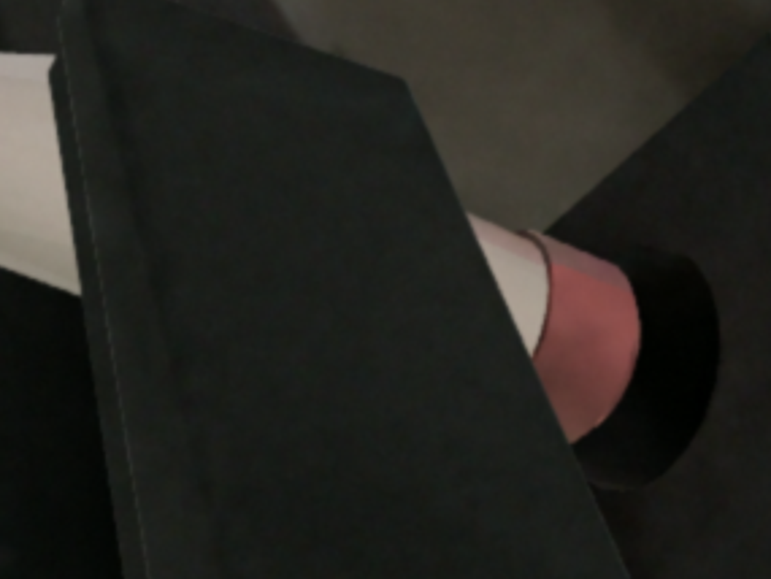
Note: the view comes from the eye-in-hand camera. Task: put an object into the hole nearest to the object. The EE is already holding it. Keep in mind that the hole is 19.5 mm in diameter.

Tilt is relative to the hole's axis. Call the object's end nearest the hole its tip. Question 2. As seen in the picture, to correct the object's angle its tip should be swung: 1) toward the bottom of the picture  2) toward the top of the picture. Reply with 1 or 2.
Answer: 2
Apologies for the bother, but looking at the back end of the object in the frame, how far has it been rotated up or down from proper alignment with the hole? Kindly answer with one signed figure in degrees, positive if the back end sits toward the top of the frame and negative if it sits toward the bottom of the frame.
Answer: +6°
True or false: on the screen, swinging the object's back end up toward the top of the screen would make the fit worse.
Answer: True
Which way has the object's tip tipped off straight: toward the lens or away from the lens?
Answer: Toward the lens, by 5°.
